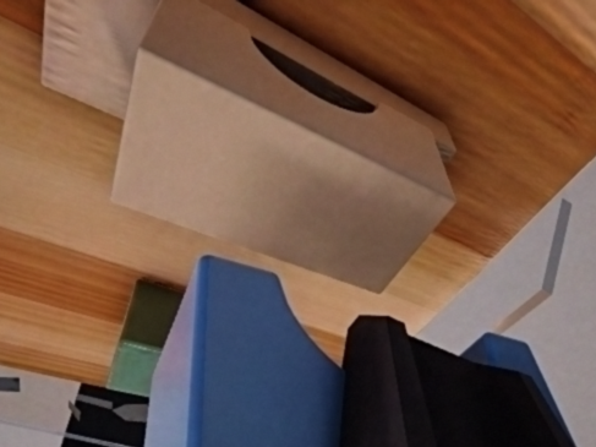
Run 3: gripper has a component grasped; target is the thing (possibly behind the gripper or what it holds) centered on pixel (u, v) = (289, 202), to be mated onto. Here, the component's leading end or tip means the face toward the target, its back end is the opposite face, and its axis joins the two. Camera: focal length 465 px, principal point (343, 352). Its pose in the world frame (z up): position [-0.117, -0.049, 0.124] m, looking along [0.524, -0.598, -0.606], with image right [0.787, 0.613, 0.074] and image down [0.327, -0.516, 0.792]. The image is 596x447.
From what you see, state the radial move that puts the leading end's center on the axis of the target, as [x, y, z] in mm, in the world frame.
[-14.4, 2.7, 0.0]

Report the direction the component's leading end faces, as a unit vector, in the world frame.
[-0.08, -0.02, -1.00]

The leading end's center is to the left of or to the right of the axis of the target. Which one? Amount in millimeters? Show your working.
Leading end at (351, 355), target at (289, 202)
Gap along the axis ≈ 29.8 mm
Pushed straight on, it lands at (339, 245)
Its miss has a component of 47.6 px to the right
Scale that way ≈ 4.89 px/mm
Offset = 47.6 / 4.89 = 9.7 mm
So: Right, 9.7 mm

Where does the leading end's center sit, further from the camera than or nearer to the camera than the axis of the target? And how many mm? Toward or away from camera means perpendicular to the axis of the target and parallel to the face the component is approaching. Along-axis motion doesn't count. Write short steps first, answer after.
Leading end at (351, 355), target at (289, 202)
Gap along the axis ≈ 29.8 mm
Pushed straight on, it lands at (339, 245)
Its miss has a component of 44.5 px further from the camera
Scale that way ≈ 4.04 px/mm
Offset = 44.5 / 4.04 = 11.0 mm
So: Further, 11.0 mm

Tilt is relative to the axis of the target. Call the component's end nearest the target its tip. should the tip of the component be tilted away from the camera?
yes

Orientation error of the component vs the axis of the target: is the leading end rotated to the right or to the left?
Left

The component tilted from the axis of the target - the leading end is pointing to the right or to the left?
Left

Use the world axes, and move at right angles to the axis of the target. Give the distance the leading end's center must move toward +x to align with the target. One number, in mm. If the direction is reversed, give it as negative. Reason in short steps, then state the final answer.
Move to the right ≈ -9.7 mm, along [0.79, 0.62, 0.00]
Move further from the camera ≈ -11.0 mm, along [0.62, -0.79, 0.00]
x: -9.7 × 0.79 + -11.0 × 0.62 = -14.5 mm
So: -14.5

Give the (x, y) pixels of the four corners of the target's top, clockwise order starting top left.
(134, 42), (460, 202), (381, 297), (106, 203)

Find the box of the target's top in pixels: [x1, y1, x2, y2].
[106, 42, 460, 297]

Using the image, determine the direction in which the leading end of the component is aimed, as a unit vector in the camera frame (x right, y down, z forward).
[-0.15, -0.81, 0.57]

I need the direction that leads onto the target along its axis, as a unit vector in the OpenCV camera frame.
[-0.07, -0.79, 0.61]

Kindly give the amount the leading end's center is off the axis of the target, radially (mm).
14.7 mm
